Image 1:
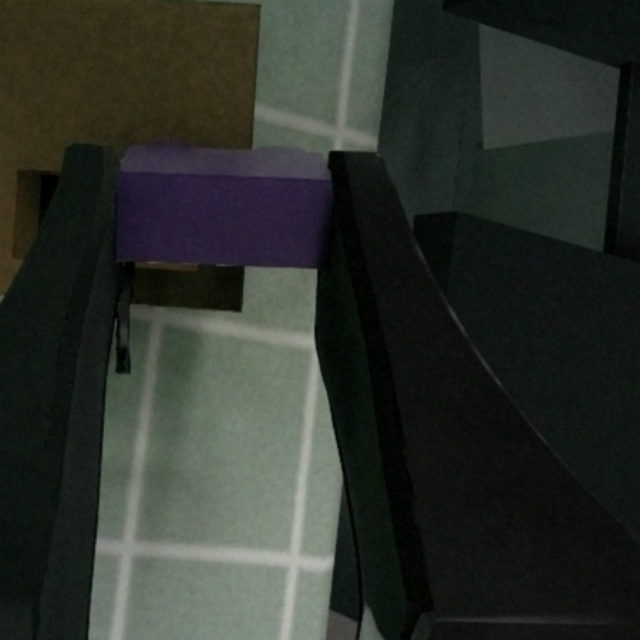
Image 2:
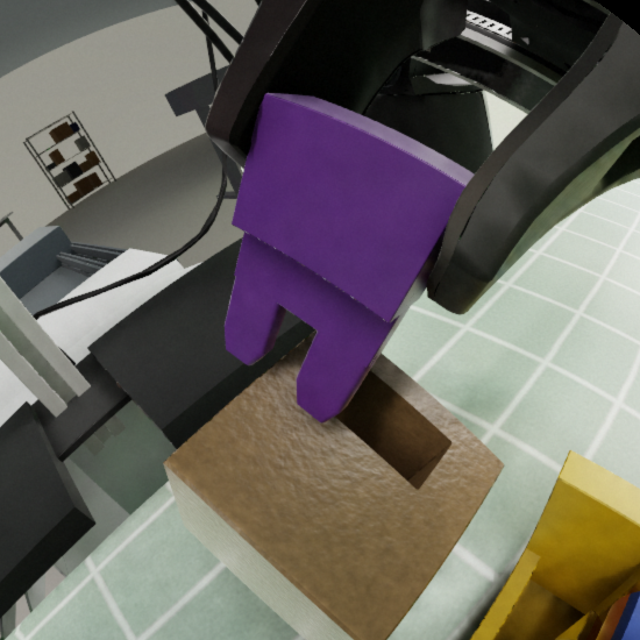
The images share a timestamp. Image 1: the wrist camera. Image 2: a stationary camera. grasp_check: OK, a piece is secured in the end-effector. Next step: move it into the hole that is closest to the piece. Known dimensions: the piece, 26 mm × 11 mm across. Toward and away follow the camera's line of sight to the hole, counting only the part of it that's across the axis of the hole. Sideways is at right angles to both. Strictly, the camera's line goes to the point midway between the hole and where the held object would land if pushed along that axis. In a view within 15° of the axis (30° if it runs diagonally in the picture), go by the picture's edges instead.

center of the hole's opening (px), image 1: (107, 219)
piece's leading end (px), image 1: (224, 155)
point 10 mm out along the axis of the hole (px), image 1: (101, 220)
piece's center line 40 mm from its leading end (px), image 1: (223, 209)
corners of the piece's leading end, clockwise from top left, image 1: (147, 140), (302, 145), (301, 171), (146, 165)
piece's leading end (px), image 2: (276, 381)
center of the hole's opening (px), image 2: (380, 415)
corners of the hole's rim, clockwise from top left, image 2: (300, 388), (343, 349), (452, 442), (417, 490)
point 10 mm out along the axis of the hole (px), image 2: (399, 388)
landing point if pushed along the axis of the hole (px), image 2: (274, 390)
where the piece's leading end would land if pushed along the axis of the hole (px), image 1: (224, 156)
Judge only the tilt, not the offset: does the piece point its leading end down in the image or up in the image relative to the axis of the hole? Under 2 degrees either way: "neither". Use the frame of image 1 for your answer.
up
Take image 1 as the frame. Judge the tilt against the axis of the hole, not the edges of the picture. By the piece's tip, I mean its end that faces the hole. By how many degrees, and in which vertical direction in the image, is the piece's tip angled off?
12° up
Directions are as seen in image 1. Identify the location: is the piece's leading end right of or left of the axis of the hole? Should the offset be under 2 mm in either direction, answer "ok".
right
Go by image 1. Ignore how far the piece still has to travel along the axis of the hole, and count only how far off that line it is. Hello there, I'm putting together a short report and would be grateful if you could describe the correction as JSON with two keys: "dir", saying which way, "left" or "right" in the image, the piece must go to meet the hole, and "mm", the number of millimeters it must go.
{"dir": "left", "mm": 18}
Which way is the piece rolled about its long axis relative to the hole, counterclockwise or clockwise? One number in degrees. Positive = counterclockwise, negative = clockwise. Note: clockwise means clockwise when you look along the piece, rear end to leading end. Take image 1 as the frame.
1
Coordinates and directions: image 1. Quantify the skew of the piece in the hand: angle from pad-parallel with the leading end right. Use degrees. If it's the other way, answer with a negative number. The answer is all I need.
0
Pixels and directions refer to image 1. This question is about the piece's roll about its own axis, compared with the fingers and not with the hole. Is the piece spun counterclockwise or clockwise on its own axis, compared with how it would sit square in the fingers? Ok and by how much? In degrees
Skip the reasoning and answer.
clockwise, 1 degree
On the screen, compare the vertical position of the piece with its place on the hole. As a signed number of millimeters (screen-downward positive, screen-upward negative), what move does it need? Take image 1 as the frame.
+10 mm
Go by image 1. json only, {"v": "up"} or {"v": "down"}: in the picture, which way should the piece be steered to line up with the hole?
{"v": "down"}
